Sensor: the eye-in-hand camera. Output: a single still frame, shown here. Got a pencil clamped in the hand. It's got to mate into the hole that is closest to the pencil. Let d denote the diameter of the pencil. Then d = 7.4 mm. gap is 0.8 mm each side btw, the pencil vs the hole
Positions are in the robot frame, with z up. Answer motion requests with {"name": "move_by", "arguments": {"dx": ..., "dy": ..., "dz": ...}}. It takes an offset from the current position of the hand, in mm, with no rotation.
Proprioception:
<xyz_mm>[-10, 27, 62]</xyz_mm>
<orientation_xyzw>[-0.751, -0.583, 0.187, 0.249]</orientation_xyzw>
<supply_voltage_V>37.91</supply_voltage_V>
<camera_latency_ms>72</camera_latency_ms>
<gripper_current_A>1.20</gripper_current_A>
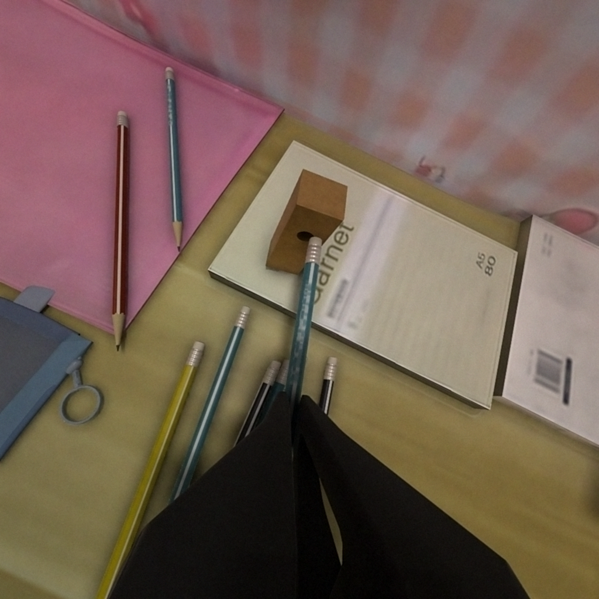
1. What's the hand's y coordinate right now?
27 mm

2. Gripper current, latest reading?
1.20 A
